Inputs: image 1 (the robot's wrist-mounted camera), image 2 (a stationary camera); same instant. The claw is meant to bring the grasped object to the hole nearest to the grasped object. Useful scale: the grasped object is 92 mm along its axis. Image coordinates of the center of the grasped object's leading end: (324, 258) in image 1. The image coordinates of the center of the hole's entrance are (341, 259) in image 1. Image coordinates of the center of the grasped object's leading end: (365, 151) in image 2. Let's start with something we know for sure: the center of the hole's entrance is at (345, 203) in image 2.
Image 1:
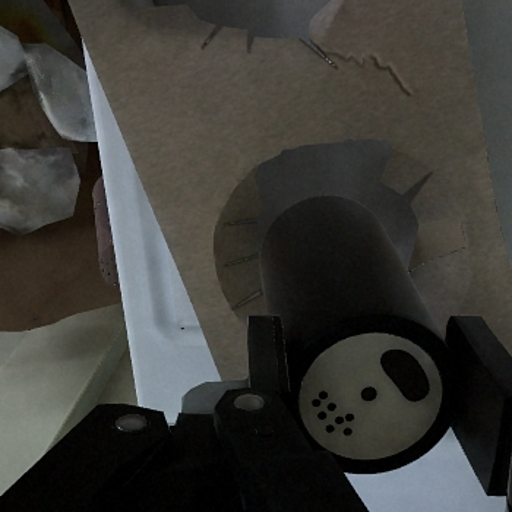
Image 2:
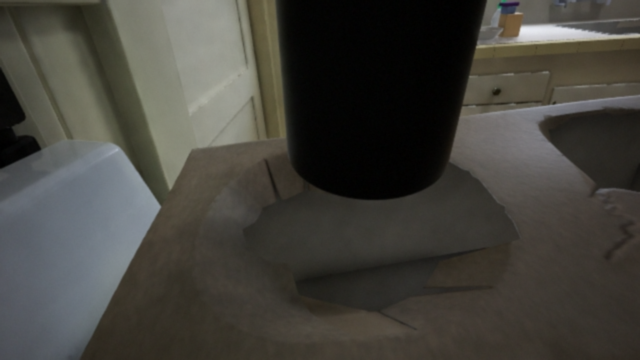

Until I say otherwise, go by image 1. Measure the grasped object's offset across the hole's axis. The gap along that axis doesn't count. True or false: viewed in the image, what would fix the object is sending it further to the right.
True
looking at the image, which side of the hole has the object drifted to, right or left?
left
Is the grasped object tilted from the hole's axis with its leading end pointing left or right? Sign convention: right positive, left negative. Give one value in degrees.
-8
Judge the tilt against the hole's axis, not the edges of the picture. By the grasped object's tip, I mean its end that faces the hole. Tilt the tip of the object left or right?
Right
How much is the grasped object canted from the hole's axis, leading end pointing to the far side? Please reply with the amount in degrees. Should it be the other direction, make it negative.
5
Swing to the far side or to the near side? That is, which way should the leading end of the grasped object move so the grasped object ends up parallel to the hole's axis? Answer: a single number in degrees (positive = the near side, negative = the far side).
5
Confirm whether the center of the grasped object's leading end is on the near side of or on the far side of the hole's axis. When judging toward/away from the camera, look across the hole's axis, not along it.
near side
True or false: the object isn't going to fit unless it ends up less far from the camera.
False
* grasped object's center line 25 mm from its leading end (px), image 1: (333, 286)
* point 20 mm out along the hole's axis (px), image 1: (339, 284)
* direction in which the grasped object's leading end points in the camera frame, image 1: [-0.03, -0.42, 0.91]
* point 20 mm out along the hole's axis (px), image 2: (342, 134)
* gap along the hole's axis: 13.1 mm
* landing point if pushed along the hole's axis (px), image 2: (366, 194)
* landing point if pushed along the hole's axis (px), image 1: (326, 243)
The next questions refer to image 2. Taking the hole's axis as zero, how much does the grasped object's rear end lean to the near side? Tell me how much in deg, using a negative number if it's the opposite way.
9
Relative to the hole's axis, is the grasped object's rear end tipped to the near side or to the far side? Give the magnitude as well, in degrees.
9° to the near side
